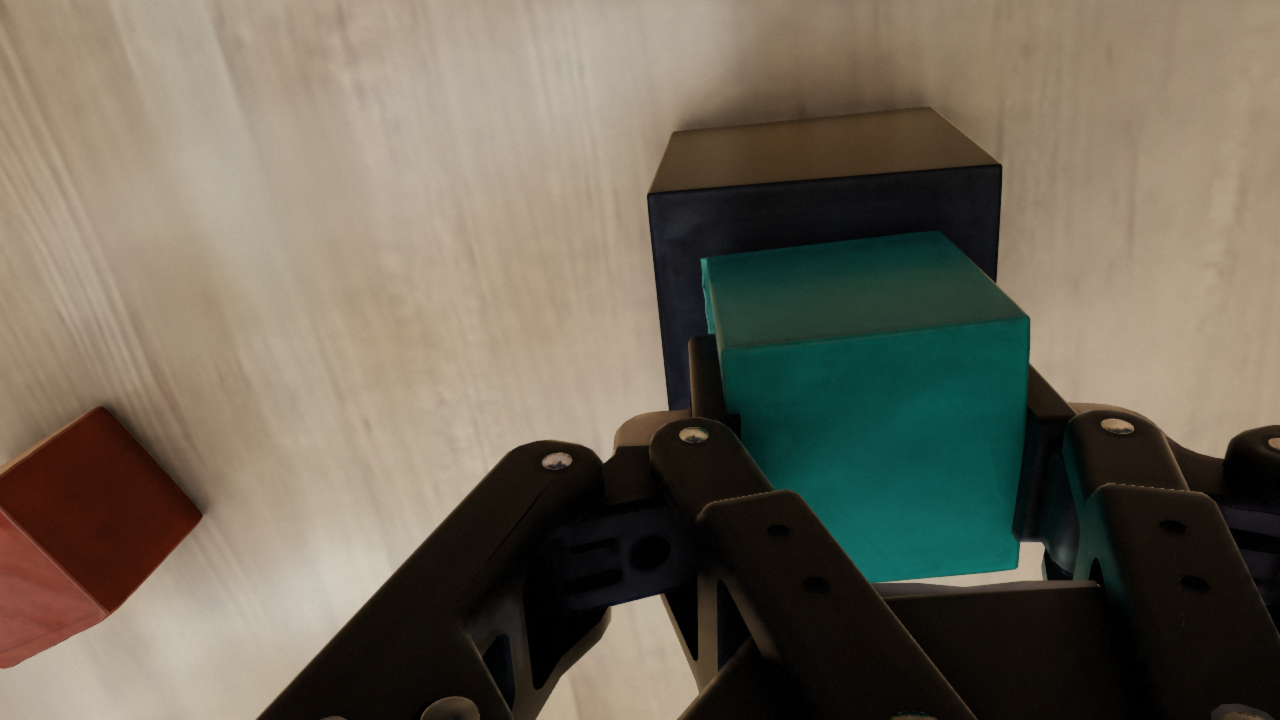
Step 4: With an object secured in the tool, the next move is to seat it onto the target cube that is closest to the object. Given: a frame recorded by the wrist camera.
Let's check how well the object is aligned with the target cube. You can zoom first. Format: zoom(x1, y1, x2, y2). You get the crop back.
zoom(540, 0, 1260, 720)
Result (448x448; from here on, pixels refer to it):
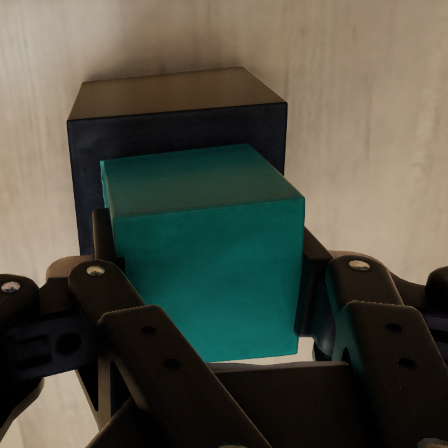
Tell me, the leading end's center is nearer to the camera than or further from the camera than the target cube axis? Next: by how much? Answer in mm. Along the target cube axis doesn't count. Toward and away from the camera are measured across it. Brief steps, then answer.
Leading end at [176, 218], target cube at [176, 212]
Gap along the axis ≈ 3.5 mm
Pushed straight on, it lands at [175, 213]
Its miss has a component of 1.4 px further from the camera
Scale that way ≈ 2.81 px/mm
Offset = 1.4 / 2.81 = 0.5 mm
Final answer: Further, 0.5 mm
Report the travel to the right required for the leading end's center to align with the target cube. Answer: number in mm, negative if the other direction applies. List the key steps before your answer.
Leading end at [176, 218], target cube at [176, 212]
Gap along the axis ≈ 3.5 mm
Pushed straight on, it lands at [175, 213]
Its miss has a component of 1.8 px to the left
Scale that way ≈ 3.15 px/mm
Offset = 1.8 / 3.15 = 0.6 mm
Final answer: 0.6
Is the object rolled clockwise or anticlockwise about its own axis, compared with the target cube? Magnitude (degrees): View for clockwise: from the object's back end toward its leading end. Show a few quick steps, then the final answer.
Across its leading end, its midline runs from [105, 226] to [248, 210]
Matched to the target cube, that would run from [105, 224] to [248, 211]
So it's rolled about 1° anticlockwise
Final answer: Anticlockwise, 1 degree
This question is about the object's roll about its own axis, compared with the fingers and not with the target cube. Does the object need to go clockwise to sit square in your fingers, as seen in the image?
Yes
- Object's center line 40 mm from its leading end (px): [202, 281]
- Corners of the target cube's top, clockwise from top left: [64, 119], [289, 101], [277, 295], [84, 302]
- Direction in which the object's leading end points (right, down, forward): [0.02, -0.41, 0.91]
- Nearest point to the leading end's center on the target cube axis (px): [177, 216]
